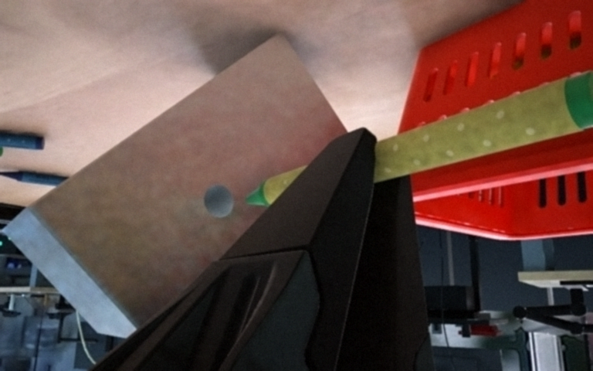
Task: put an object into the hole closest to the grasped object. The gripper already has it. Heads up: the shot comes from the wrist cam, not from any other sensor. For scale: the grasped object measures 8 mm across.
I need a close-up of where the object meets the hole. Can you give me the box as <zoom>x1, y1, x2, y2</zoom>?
<zoom>180, 150, 290, 260</zoom>
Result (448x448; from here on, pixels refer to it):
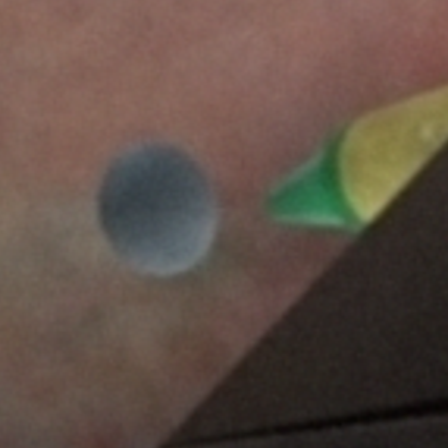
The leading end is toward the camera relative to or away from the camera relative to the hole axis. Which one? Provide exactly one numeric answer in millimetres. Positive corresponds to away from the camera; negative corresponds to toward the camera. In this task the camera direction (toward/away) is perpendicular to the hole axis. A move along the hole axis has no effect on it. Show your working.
Leading end at x=275, y=205, hole at x=158, y=208
Gap along the axis ≈ 3.6 mm
Pushed straight in, it lands at x=249, y=213
Its miss has a component of 84.9 px away from the camera
Scale that way ≈ 12.32 px/mm
Offset = 84.9 / 12.32 = 6.9 mm
So: 6.9
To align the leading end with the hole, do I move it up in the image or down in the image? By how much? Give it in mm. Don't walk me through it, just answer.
Up, 2.4 mm
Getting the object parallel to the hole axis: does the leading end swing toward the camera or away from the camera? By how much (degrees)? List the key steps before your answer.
Leading end at x=275, y=205
10 mm back along its center line: x=355, y=181
If it were straight, that would be at x=354, y=181
The difference has a component of 1.2 px away from the camera
At about 12.39 px/mm, that's 1.2 / 12.39 = 0.1 mm
Its tail end leans asin(0.1 / 10) = 1° that way, so its leading end points toward the camera
So: Away, 1°
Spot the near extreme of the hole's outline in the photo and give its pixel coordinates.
x=101, y=226
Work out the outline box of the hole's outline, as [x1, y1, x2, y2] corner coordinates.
[97, 142, 217, 274]
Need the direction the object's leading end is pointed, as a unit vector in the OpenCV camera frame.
[-0.61, 0.18, 0.77]
